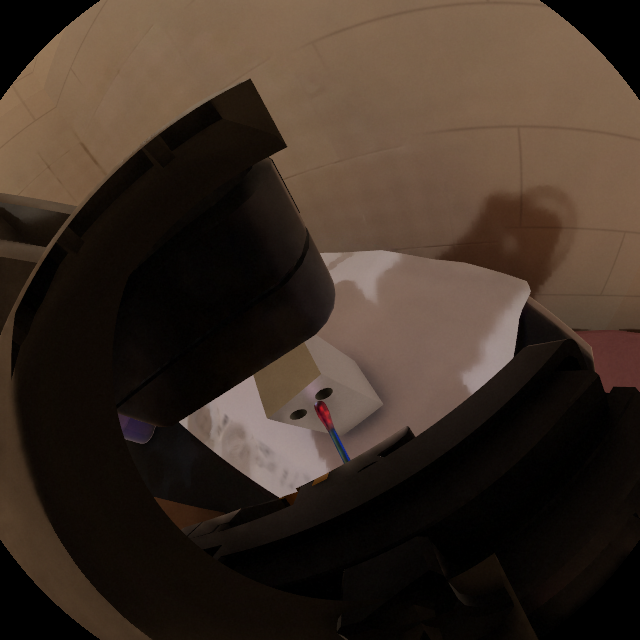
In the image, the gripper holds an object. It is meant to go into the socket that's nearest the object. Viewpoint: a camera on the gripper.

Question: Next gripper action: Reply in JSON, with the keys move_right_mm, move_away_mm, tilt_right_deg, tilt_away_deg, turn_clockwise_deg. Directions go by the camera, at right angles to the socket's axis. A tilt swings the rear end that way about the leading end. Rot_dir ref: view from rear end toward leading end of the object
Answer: {"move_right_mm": 4.5, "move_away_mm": -2.4, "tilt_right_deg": 1, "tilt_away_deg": 1, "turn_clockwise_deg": 0}
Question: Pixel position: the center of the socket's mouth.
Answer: (324, 394)
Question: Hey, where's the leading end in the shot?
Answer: (317, 401)
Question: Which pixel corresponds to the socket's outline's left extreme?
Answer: (315, 398)
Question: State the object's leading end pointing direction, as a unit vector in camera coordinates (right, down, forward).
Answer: [-0.37, -0.58, 0.72]
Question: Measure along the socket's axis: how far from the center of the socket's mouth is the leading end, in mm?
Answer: 1.2 mm
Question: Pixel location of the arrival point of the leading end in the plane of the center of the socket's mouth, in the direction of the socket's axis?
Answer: (317, 400)
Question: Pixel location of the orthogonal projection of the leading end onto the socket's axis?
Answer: (324, 395)
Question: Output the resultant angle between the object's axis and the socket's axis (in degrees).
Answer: 1
